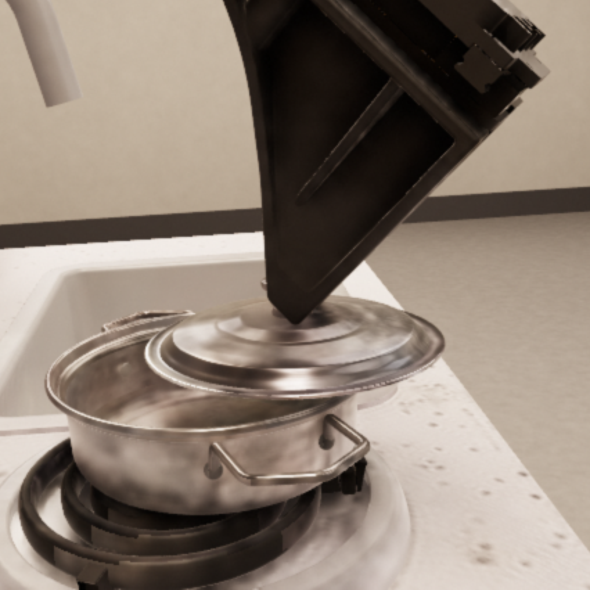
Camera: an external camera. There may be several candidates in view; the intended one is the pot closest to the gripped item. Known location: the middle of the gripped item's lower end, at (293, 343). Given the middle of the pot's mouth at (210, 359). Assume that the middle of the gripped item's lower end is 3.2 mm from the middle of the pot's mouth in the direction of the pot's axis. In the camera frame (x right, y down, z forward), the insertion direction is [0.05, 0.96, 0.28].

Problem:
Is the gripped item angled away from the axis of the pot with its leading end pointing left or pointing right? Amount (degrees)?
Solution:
0°
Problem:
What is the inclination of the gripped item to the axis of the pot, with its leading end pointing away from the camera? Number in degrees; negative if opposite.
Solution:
-1
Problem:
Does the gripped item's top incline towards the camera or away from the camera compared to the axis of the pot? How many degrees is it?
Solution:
away, 1°
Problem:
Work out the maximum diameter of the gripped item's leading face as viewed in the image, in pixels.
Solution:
299 px
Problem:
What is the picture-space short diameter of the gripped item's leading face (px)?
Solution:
99 px
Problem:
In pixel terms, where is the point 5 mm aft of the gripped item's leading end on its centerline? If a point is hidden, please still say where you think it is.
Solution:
(292, 328)
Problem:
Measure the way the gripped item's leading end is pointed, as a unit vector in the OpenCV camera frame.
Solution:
[0.05, 0.96, 0.26]
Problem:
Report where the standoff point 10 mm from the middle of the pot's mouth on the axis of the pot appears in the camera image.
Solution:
(208, 329)
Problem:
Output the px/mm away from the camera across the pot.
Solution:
1.2
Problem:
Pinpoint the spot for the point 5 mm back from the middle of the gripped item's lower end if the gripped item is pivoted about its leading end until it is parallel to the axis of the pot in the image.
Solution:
(292, 328)
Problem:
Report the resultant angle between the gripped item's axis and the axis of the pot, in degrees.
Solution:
1°
